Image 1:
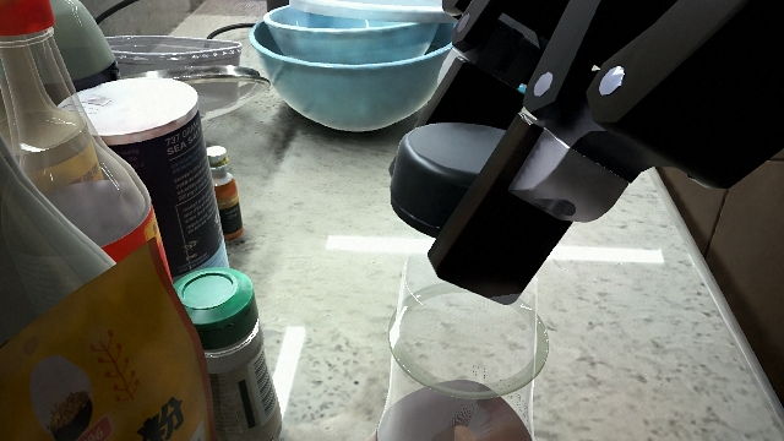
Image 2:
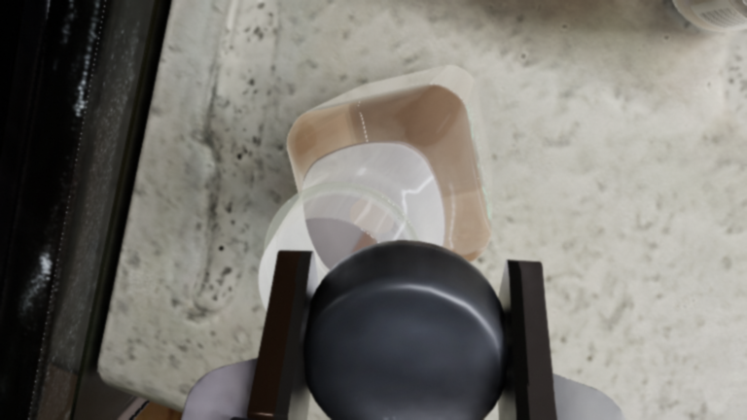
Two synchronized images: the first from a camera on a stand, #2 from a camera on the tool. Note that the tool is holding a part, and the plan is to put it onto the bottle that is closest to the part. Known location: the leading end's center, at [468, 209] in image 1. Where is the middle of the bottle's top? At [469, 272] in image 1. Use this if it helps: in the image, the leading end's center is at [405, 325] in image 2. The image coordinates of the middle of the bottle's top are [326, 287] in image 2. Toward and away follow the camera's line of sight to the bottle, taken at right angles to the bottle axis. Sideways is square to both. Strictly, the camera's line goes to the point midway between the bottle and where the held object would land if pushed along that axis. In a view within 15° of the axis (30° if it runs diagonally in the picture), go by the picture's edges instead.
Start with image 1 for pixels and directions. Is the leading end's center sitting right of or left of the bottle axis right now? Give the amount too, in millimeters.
left, 1.3 mm

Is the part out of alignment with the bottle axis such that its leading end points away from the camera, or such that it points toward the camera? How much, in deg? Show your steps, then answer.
If it were straight, the part would be seen about 57° from end-on
It's seen about 65° from end-on
Its rear end leans 65 - 57 = 8° away from the camera, so its leading end points toward the camera
Answer: toward, 8°

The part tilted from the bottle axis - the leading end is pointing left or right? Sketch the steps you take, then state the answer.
Leading end at [468, 209]
10 mm back along its center line: [475, 172]
If it were straight, that would be at [471, 174]
The difference has a component of 4.3 px right
At about 4.2 px/mm, that's 4.3 / 4.2 = 1.0 mm
Its rear end leans asin(1.0 / 10) = 6° that way, so its leading end points left
Answer: left

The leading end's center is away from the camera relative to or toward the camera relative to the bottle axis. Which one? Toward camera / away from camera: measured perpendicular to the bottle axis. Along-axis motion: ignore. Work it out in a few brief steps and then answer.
Image 1: leading end at [468, 209], bottle at [469, 272]
Image 2: leading end at [405, 325], bottle at [326, 287]
Let g be the gap along the axis, d the offset away from image 1's camera, and s the offset to the right in image 1
s ≈ -1.3 mm
In image 1 it looks 15.6 mm out along the axis: 0.78 g + 0.62 d = 15.6
In image 2 it looks 18.0 mm across the axis (right is positive): 0.99 d + 0.17 s = 18.0
Solving: g = 5.4 mm, d = 18.4 mm
Answer: away
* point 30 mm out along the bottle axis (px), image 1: [478, 157]
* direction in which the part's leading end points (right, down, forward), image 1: [-0.12, 0.88, 0.46]
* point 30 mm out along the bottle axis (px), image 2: [288, 348]
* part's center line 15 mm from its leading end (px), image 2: [403, 368]
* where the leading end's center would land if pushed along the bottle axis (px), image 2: [408, 315]
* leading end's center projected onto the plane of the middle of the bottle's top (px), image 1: [467, 226]

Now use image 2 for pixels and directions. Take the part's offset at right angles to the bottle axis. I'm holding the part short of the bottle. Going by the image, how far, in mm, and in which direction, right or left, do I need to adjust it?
18.4 mm, left

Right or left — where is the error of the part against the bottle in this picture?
Right
